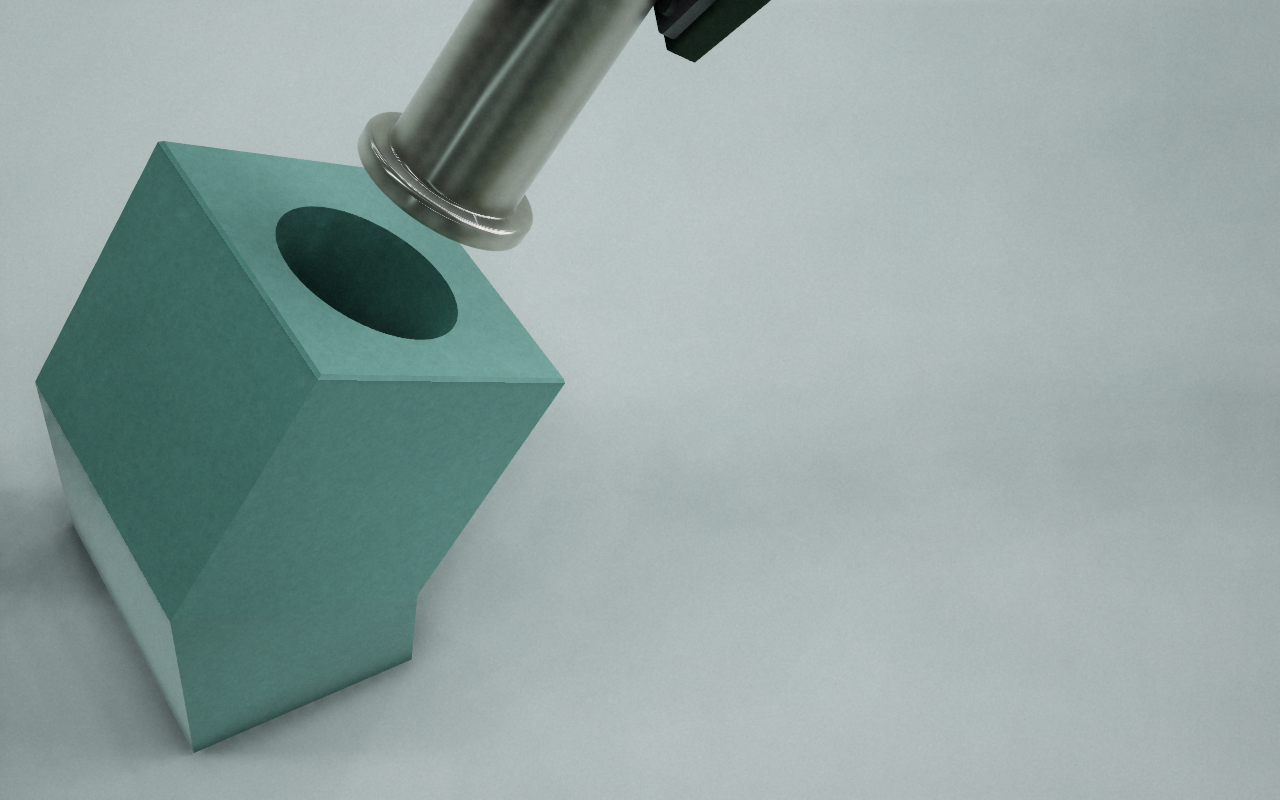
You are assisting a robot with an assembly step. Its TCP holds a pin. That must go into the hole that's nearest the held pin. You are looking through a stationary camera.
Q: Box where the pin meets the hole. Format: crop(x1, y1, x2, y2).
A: crop(100, 0, 650, 550)
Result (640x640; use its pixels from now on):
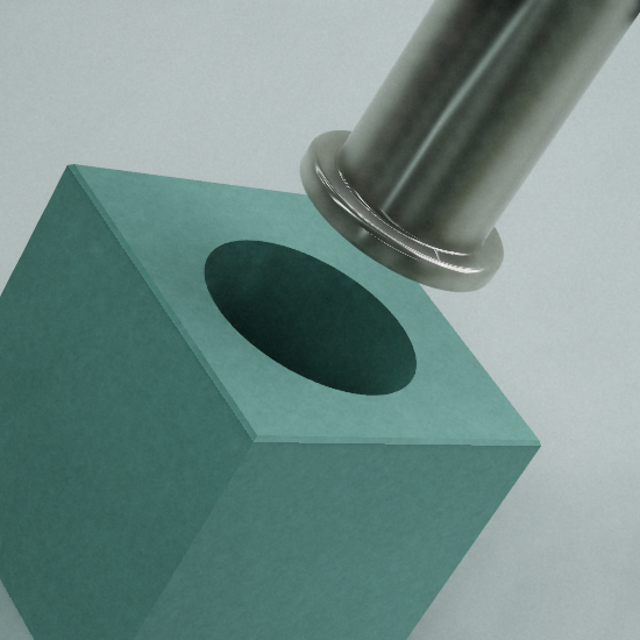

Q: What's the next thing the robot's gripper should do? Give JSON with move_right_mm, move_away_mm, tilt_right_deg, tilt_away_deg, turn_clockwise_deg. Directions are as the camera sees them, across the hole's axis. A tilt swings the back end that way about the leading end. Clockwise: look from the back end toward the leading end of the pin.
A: {"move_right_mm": -2.6, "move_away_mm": 0.4, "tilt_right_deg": -2, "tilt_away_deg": -1, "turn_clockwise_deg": 0}
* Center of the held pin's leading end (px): [395, 221]
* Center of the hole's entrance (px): [312, 315]
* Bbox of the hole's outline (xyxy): [204, 240, 415, 395]
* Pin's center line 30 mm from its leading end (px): [532, 13]
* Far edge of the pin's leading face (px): [417, 185]
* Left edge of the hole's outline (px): [209, 253]
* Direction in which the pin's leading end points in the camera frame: [-0.55, 0.72, 0.43]
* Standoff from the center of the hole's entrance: 17 mm
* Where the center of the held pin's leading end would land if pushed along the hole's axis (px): [330, 328]
